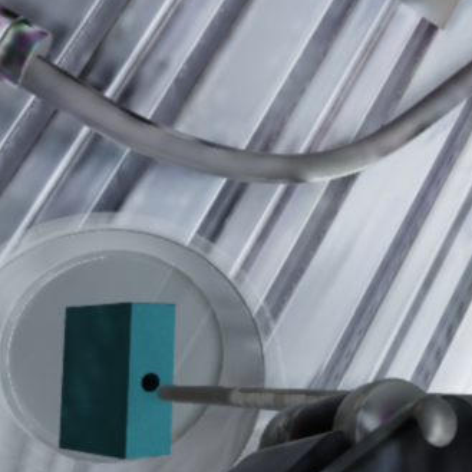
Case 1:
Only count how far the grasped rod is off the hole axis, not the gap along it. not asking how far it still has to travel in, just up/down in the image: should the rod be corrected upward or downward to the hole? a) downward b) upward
b
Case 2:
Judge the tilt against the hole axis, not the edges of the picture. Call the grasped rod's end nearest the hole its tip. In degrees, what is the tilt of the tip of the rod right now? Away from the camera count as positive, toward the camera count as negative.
+13°
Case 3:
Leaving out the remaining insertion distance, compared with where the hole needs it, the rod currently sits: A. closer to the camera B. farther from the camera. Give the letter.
B
